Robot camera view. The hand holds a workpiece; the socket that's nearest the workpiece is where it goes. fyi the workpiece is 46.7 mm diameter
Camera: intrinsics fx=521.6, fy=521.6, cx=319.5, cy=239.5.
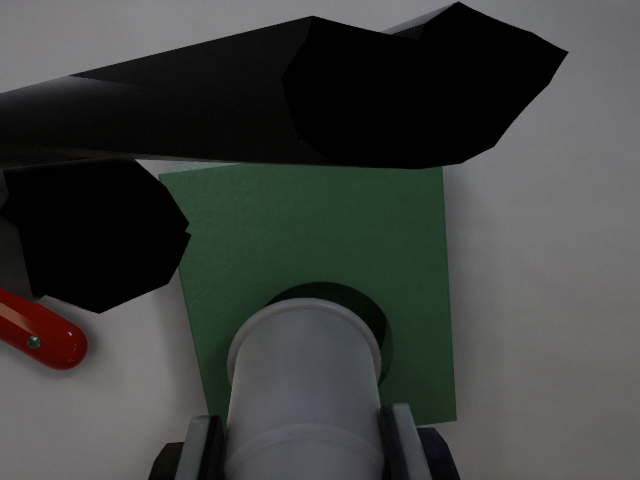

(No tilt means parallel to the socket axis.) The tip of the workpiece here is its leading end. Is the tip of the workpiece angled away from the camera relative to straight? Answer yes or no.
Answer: no
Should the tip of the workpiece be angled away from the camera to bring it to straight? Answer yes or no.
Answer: yes
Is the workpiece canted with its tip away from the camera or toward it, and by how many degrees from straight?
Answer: Tip toward the camera, 5°
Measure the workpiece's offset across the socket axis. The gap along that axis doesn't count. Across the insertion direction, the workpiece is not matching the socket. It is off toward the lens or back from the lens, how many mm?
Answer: Toward the lens, 4.3 mm.
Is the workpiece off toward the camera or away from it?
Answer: toward
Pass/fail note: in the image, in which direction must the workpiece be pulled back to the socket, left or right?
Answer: Right
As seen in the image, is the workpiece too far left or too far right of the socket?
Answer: Too far left
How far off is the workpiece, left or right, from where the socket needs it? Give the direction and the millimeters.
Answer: 5.4 mm left
